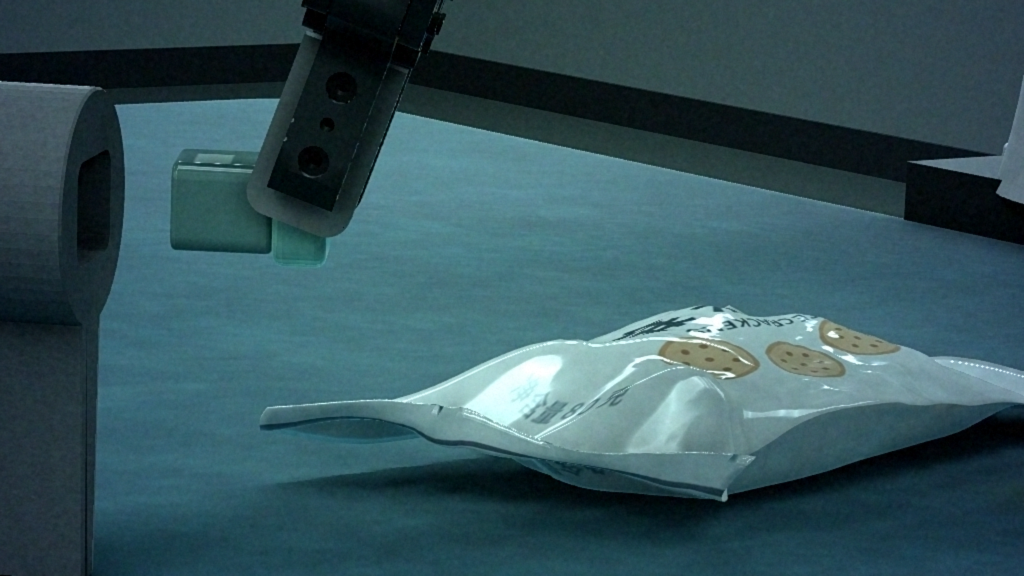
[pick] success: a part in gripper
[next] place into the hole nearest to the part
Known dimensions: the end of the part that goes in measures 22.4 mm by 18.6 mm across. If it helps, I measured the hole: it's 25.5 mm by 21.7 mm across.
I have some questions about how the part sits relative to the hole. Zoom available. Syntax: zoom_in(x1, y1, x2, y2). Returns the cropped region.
zoom_in(20, 50, 320, 350)
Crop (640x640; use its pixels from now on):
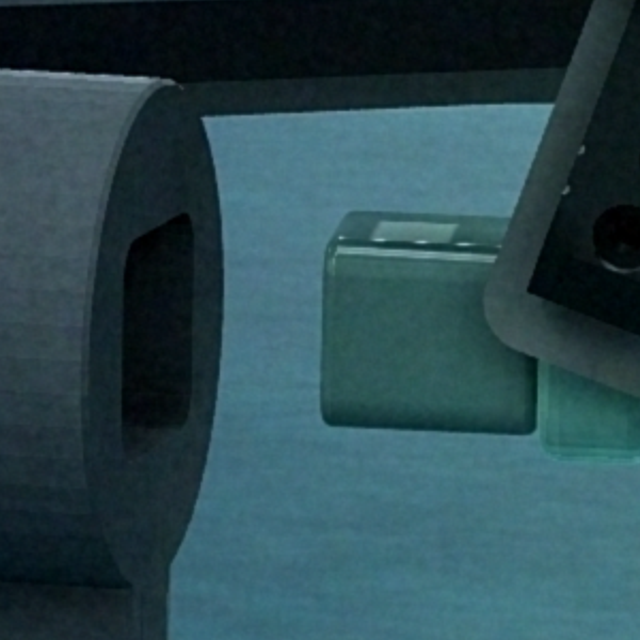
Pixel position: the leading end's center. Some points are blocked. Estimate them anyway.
(332, 317)
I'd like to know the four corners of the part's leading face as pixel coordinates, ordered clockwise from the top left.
(346, 204), (341, 390), (317, 432), (322, 241)
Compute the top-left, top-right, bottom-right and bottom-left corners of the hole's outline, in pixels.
(123, 245), (194, 206), (191, 423), (120, 469)
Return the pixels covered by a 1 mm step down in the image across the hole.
10.3
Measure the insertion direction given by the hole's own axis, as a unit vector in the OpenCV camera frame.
[-0.99, -0.06, 0.15]
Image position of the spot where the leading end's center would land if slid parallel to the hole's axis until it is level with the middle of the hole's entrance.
(163, 306)
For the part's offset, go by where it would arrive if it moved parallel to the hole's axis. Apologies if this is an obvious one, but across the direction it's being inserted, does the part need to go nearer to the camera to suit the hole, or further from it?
nearer
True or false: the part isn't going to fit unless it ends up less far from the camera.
True
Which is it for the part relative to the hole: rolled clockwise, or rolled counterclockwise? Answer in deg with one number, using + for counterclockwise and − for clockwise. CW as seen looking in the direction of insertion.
0
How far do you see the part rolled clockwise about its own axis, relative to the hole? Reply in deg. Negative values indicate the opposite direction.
0
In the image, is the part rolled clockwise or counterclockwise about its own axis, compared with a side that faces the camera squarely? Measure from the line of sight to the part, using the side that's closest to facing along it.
counterclockwise
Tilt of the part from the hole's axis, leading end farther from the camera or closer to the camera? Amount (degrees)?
closer, 8 degrees
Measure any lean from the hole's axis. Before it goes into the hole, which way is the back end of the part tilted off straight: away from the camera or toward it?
The back end is tilted 8° away from the camera.
